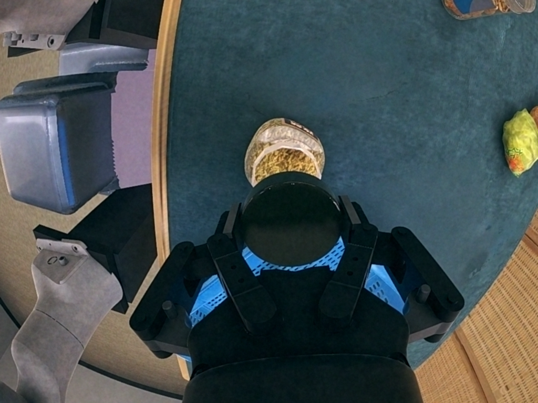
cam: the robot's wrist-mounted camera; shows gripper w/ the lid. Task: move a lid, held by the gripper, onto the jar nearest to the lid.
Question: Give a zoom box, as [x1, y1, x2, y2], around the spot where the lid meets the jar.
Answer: [190, 150, 360, 320]
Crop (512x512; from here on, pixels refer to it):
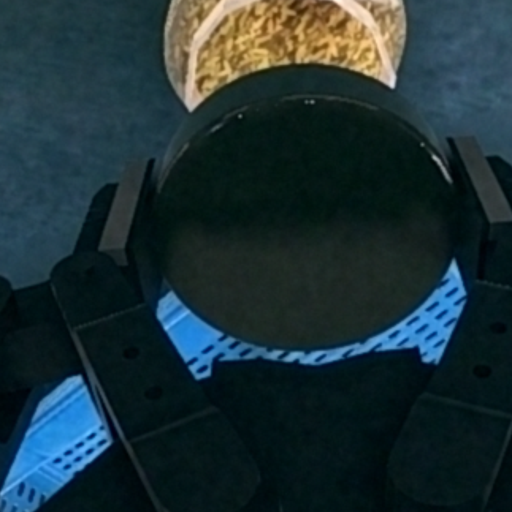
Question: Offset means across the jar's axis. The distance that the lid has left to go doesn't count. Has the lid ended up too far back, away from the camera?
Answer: Yes
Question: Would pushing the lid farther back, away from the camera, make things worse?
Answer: Yes
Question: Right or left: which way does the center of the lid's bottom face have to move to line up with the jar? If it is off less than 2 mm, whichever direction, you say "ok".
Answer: ok
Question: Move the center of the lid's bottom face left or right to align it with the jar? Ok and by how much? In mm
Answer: 0 mm
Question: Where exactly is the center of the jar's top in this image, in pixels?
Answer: (290, 89)
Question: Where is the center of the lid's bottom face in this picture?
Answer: (303, 195)
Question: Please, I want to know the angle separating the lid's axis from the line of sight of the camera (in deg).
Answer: 31 degrees
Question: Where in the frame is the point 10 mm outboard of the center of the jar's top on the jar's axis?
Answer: (291, 104)
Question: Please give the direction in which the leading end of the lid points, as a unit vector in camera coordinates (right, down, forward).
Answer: [0.04, -0.47, 0.88]
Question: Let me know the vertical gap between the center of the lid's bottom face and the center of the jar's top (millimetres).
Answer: 44 mm
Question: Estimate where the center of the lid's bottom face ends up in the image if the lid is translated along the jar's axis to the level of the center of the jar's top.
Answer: (294, 114)
